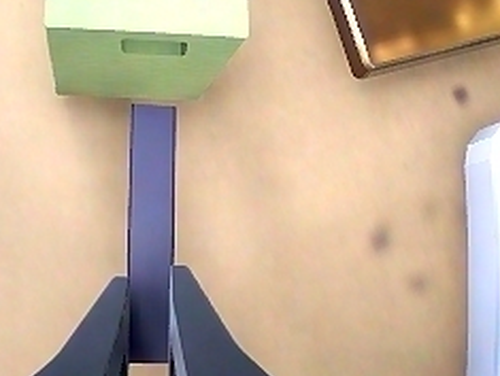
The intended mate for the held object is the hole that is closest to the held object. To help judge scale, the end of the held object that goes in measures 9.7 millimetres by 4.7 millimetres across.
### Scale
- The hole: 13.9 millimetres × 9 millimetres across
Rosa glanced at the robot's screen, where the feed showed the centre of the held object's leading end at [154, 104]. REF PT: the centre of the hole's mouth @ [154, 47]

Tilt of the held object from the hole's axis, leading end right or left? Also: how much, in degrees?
1° right
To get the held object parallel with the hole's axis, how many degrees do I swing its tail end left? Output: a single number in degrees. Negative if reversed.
-1
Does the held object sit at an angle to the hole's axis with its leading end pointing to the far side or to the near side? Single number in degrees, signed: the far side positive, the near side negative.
0
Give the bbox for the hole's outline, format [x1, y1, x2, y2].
[120, 38, 187, 56]
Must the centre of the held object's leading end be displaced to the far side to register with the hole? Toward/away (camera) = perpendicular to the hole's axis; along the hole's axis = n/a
no
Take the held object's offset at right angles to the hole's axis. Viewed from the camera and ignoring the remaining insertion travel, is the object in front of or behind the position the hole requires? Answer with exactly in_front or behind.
behind
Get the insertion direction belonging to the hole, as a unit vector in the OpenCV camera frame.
[0.01, -0.97, 0.24]
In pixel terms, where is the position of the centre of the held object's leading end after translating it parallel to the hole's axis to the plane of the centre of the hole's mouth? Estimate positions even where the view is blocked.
[155, 56]
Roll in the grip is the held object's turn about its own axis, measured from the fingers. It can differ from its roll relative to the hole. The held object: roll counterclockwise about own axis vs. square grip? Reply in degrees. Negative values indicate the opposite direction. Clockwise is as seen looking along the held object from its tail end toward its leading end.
-7
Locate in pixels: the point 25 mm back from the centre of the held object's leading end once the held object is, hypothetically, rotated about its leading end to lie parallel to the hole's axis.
[152, 227]
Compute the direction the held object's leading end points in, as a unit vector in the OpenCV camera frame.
[0.02, -0.97, 0.25]
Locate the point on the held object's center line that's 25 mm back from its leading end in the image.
[151, 227]
